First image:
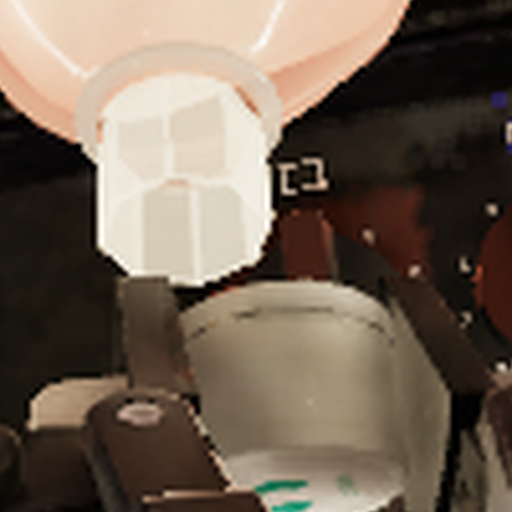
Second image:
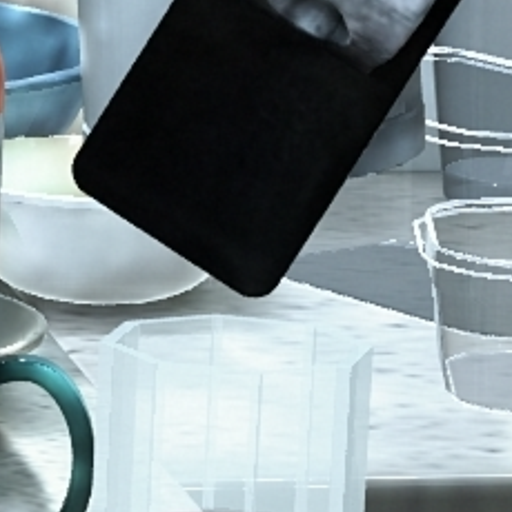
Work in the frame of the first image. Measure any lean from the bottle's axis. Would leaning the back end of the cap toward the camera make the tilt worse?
No

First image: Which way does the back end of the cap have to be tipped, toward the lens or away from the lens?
Toward the lens

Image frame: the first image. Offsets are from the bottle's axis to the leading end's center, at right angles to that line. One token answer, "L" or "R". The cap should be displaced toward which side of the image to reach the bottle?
L

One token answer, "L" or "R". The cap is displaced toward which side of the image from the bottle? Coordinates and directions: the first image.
R

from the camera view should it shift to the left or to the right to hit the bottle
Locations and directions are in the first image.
to the left
